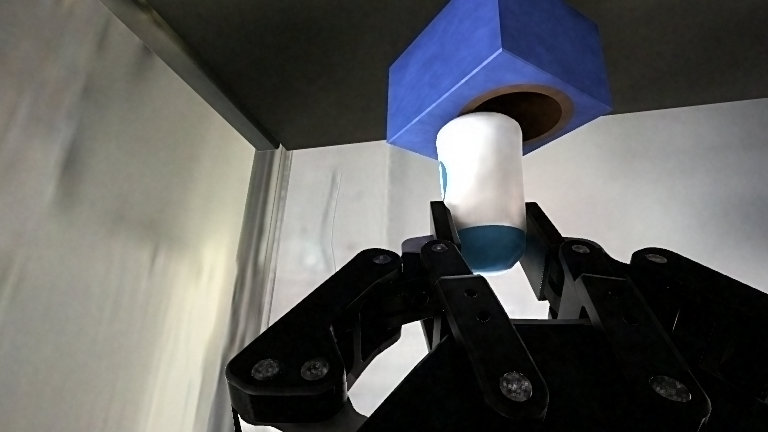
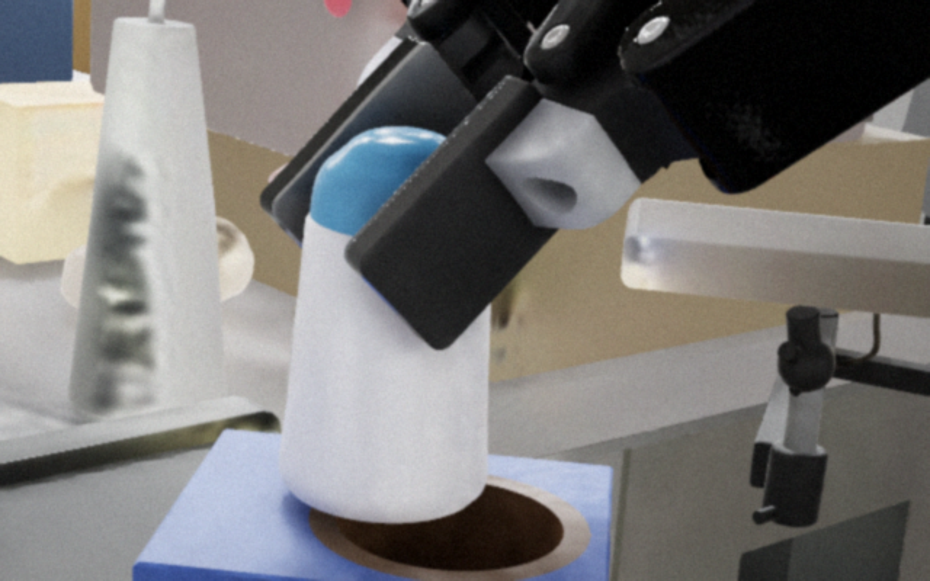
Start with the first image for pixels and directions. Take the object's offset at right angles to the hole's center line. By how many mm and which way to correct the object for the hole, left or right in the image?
14.1 mm right

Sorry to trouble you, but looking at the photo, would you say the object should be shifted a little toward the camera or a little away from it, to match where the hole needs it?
toward
